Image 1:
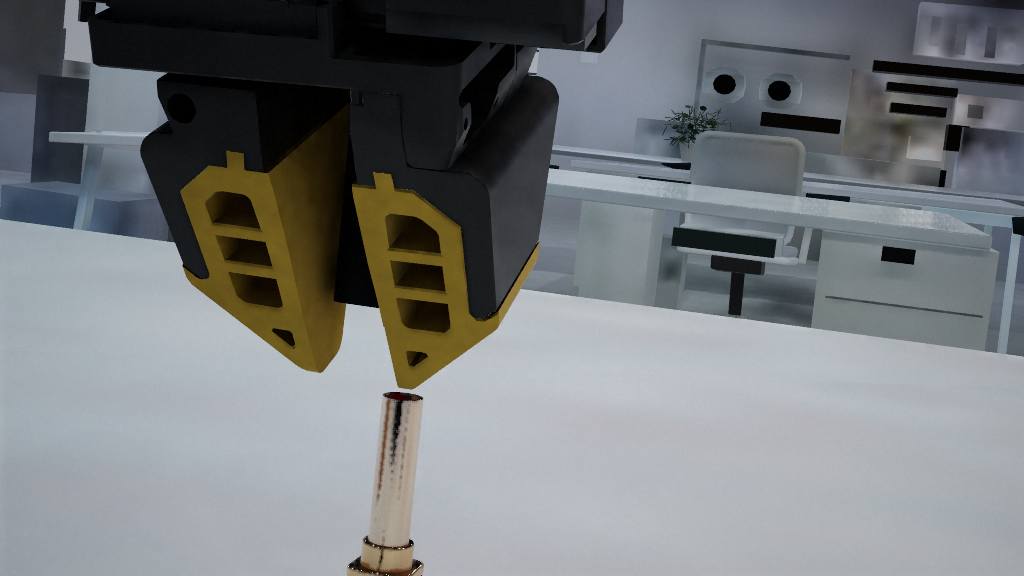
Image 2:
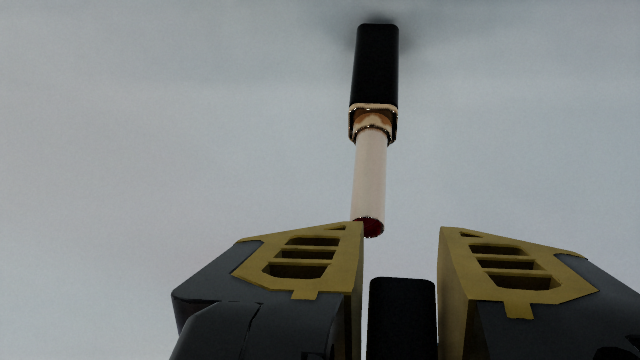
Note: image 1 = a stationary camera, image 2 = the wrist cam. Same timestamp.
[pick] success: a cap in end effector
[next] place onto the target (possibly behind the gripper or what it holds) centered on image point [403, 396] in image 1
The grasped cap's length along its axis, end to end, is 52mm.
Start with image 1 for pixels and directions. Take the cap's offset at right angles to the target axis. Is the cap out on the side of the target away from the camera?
Yes

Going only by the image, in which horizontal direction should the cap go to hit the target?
Rightward

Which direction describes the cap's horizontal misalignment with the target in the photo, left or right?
Left
